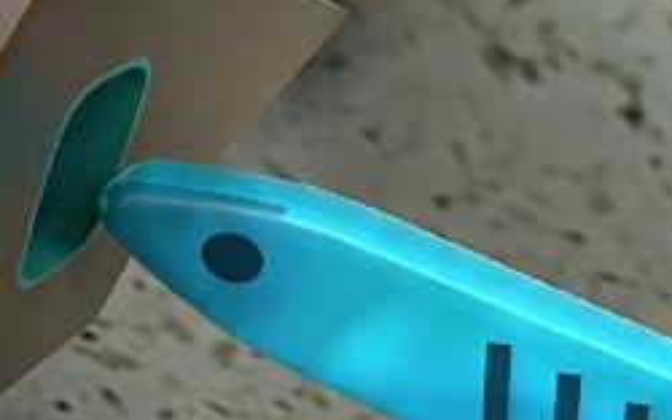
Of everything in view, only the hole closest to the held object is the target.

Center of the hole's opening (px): [84, 174]
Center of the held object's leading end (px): [110, 186]
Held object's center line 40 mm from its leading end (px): [539, 387]
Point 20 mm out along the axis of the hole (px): [308, 281]
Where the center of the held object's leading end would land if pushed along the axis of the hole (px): [76, 170]
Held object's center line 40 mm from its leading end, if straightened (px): [537, 391]
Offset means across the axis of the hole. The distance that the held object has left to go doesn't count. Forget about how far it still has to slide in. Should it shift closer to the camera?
No
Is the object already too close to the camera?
Yes
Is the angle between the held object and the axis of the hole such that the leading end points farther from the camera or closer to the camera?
Closer
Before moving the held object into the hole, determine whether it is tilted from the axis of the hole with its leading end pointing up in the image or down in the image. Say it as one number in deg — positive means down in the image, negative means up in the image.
1
